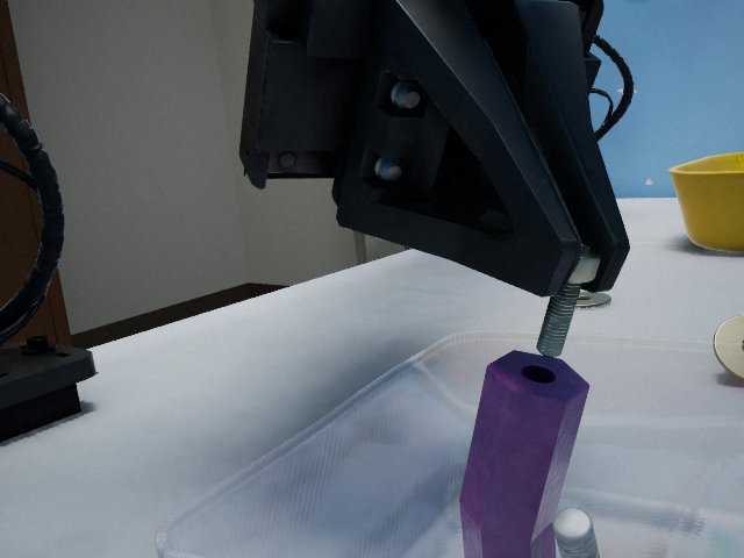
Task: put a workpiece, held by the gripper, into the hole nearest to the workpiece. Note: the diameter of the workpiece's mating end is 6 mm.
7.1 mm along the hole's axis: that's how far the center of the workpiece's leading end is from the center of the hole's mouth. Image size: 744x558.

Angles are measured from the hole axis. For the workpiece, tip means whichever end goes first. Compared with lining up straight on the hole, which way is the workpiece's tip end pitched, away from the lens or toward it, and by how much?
Away from the lens, 4°

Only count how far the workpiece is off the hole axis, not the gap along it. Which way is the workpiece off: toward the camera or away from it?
Toward the camera, 1.7 mm.

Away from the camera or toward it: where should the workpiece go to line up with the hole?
Away from it

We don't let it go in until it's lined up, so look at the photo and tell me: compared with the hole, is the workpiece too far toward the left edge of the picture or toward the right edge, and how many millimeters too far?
Toward the right edge, 1.0 mm

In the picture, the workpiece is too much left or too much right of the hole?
Too much right
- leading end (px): (548, 351)
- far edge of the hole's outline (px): (540, 366)
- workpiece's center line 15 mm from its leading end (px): (564, 296)
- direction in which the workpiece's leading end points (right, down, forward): [-0.14, 0.88, 0.46]
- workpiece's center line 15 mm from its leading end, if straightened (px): (562, 293)
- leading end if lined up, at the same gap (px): (544, 347)
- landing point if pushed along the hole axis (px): (541, 378)
